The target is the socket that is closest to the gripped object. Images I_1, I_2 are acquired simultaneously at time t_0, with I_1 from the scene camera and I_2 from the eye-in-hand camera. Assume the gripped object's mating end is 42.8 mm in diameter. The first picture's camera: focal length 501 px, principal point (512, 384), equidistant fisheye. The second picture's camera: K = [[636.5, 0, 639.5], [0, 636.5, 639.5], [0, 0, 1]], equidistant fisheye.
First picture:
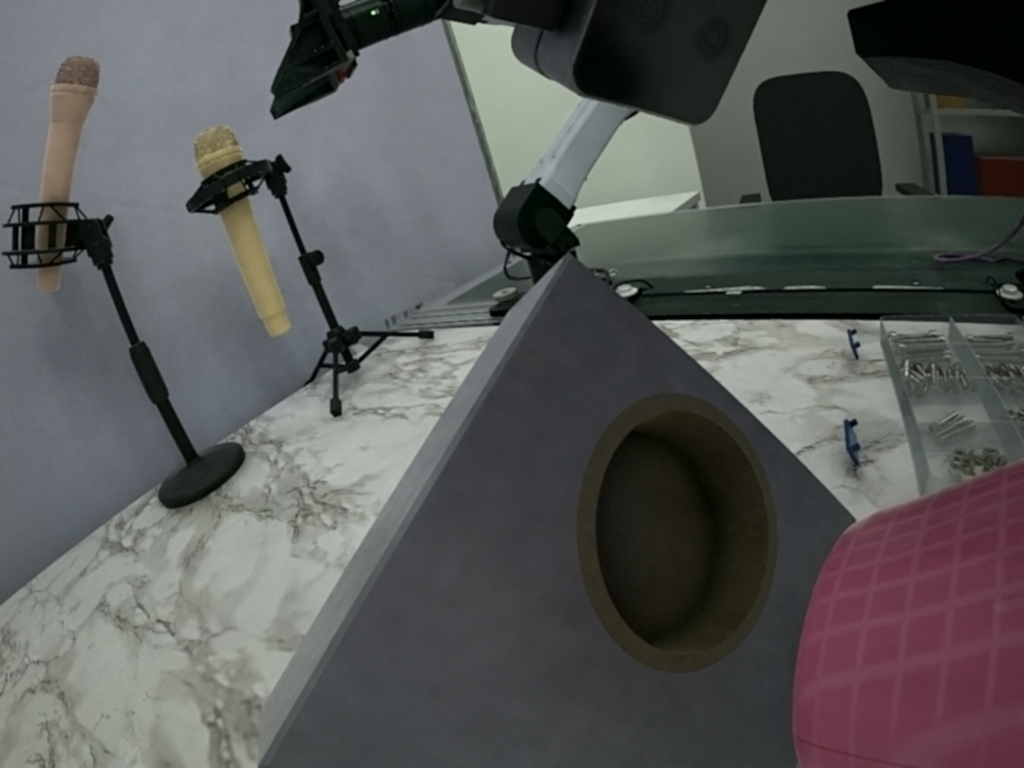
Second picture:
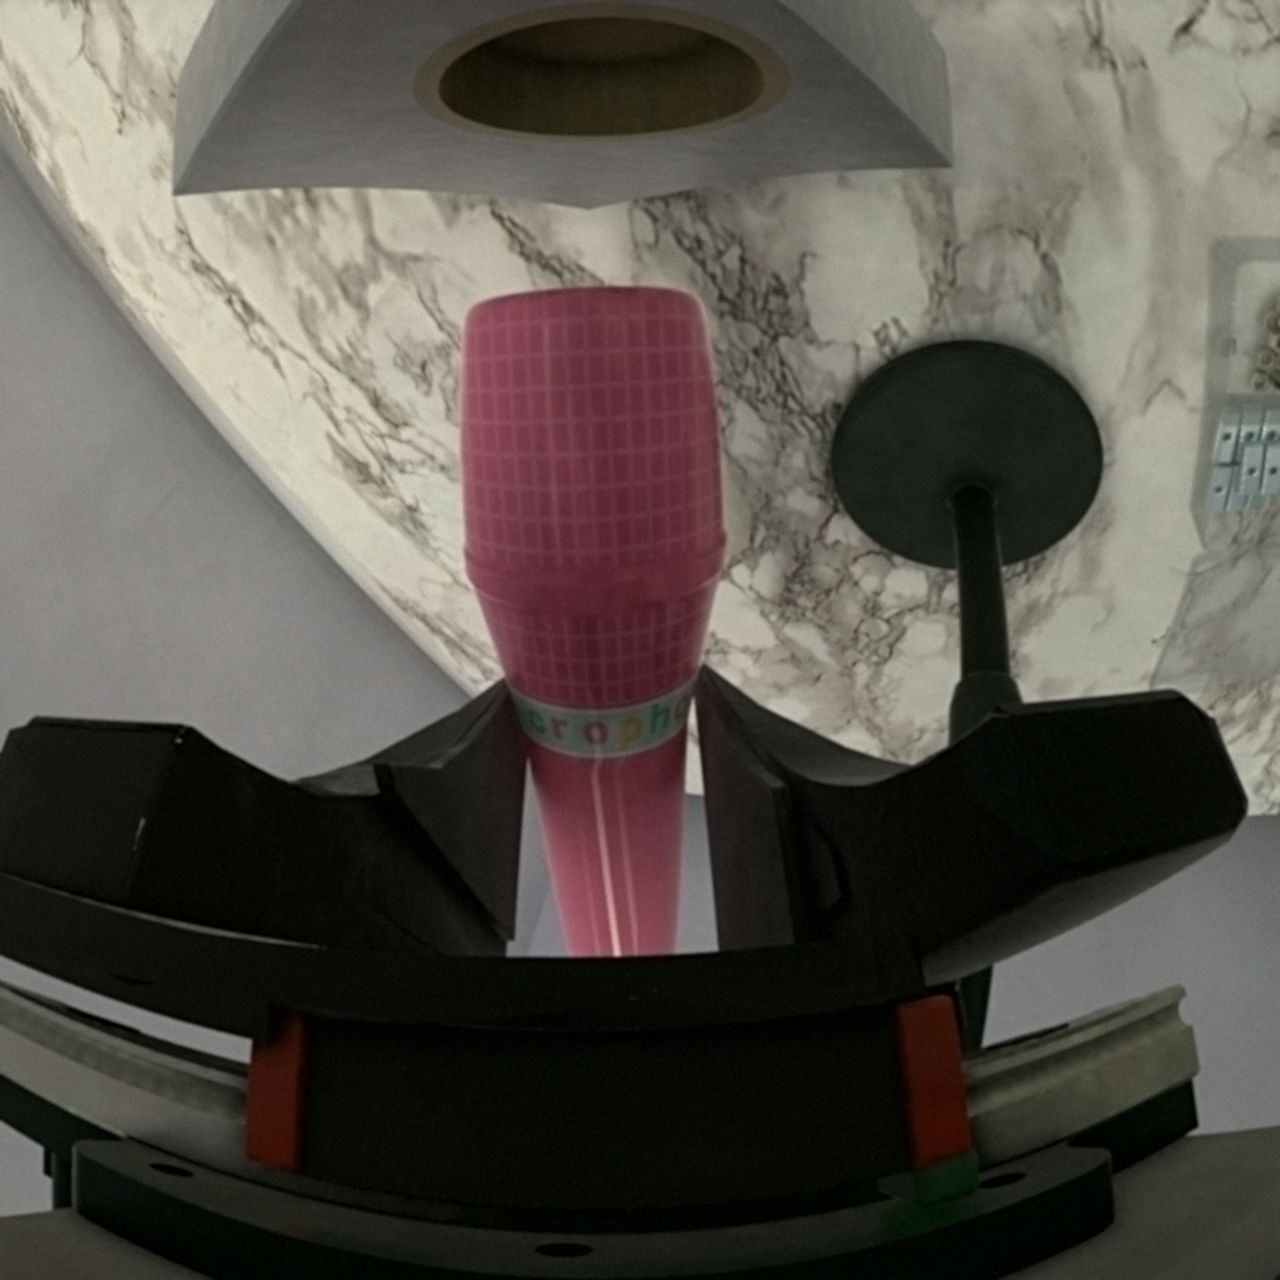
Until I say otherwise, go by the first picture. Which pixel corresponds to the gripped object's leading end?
(856, 657)
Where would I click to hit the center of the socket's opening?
(696, 530)
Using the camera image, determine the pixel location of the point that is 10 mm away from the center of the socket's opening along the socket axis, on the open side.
(740, 523)
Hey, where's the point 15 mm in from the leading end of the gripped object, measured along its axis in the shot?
(955, 655)
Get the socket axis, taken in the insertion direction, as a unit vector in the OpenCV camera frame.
[-0.43, 0.31, 0.85]
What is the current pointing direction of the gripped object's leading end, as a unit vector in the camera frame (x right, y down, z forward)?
[-0.45, 0.29, 0.85]
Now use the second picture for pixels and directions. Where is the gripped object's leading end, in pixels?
(583, 293)
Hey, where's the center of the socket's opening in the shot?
(601, 88)
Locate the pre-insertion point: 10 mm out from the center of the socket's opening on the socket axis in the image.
(602, 151)
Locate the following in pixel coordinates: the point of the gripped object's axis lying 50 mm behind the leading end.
(596, 570)
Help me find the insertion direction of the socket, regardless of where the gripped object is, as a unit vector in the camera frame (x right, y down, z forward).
[-0.01, -0.90, -0.44]
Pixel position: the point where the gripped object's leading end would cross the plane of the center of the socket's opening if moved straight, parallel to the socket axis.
(580, 136)
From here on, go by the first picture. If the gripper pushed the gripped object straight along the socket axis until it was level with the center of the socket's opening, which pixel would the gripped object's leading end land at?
(710, 649)
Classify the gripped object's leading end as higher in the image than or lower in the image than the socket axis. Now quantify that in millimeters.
Lower, 21 mm
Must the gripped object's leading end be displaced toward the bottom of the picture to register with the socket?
No
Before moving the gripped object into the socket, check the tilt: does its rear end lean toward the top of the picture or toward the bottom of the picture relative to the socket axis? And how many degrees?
Down, 1°
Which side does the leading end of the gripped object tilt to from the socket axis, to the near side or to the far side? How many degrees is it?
Near side, 1°
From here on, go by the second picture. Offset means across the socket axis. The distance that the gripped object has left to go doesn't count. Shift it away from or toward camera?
Toward
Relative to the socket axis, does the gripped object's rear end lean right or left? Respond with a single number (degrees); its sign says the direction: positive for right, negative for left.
1
